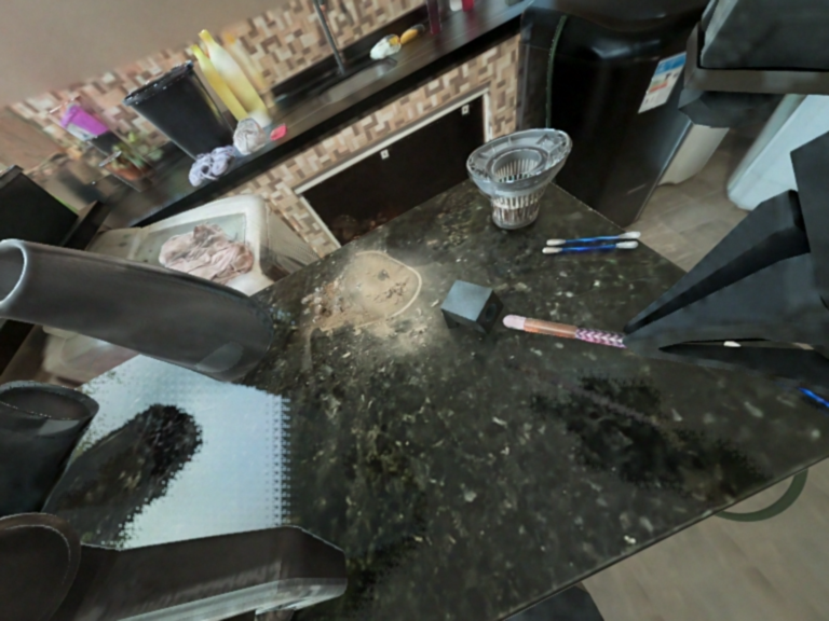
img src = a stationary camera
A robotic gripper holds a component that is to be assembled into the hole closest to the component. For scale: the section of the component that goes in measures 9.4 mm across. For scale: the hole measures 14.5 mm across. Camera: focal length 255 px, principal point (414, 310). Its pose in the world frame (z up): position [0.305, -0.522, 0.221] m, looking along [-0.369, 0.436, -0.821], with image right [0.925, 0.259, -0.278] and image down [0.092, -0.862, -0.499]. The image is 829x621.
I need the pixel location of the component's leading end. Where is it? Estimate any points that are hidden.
(503, 320)

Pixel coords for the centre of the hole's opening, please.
(490, 312)

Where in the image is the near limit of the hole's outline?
(486, 310)

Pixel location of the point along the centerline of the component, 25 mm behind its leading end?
(539, 326)

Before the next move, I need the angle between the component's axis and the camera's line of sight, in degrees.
71.0

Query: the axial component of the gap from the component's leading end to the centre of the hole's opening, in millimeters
13.0

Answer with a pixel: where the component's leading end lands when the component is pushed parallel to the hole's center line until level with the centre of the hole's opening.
(488, 315)

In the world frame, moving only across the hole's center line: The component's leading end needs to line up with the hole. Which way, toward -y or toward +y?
+y

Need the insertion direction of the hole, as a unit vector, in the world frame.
[-0.89, 0.38, -0.26]

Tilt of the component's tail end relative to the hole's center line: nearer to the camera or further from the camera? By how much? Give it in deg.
7.2° further

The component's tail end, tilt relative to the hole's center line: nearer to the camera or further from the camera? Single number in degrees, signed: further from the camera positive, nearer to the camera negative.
7.2

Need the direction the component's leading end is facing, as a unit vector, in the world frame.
[-0.96, 0.19, -0.22]

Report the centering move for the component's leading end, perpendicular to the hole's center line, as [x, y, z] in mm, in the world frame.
[1.1, 2.6, -0.1]

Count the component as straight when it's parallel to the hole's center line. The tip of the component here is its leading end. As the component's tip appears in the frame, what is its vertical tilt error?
Tip tilted down

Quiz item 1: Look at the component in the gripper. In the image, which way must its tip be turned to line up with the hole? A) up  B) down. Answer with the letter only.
A

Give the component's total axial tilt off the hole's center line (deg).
11.8
